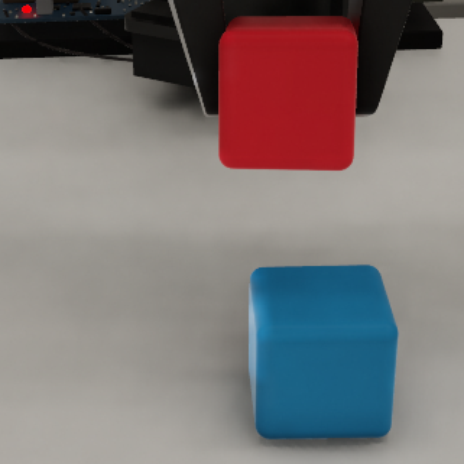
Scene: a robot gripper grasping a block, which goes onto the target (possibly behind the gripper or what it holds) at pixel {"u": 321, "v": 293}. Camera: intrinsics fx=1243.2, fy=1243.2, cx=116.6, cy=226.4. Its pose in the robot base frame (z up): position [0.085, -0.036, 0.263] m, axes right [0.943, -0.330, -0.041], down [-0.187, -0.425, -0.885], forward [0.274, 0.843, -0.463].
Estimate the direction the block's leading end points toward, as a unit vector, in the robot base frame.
[-0.09, -0.18, -0.98]

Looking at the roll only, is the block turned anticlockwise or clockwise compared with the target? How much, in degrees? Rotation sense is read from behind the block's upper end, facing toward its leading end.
Clockwise, 6.7 deg

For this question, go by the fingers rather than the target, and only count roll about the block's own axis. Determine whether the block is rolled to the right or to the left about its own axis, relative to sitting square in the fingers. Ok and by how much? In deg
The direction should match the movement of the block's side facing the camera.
Left, 6.5 deg

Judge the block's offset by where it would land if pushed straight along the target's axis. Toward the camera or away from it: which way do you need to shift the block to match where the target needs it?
Toward

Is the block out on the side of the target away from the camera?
Yes

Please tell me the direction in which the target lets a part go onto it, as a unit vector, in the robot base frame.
[0.00, 0.00, -1.00]

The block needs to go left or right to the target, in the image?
Right

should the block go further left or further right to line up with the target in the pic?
further right

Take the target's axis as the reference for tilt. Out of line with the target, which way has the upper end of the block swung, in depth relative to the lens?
Away from the lens

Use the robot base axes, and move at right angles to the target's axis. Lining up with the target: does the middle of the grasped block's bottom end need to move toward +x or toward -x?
+x

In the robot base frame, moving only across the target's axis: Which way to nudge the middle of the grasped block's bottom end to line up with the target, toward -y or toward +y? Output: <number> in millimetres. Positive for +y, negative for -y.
-14.9

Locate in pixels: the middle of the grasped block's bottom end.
(286, 157)

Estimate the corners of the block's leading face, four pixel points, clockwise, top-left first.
(228, 142), (348, 144), (352, 173), (219, 171)

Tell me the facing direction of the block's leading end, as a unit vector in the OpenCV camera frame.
[0.02, 0.96, 0.28]

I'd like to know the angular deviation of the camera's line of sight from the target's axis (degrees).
59.4 deg

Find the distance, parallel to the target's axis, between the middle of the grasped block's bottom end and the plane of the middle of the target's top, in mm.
22.9 mm

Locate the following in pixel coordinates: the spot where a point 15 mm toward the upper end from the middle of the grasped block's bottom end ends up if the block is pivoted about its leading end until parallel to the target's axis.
(288, 85)
